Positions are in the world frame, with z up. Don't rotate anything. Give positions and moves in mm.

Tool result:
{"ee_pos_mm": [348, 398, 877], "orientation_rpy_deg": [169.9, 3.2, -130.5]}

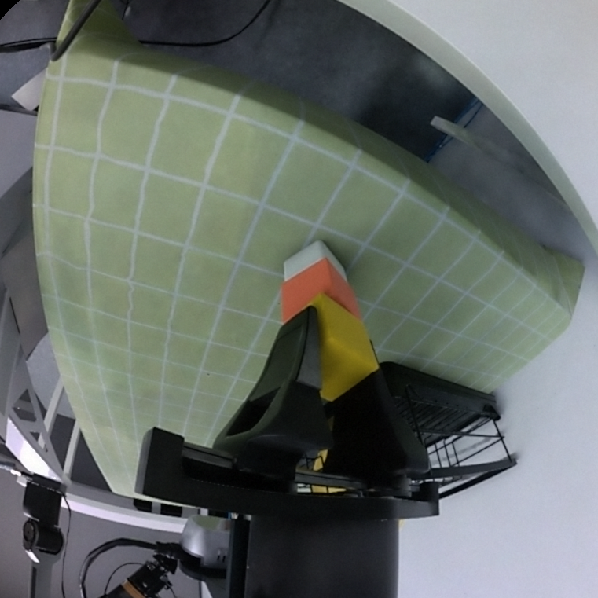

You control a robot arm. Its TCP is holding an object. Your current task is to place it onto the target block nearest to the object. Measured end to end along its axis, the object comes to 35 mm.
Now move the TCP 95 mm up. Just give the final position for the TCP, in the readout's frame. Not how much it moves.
[348, 398, 972]
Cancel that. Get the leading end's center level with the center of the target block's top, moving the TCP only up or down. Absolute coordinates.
[348, 398, 874]
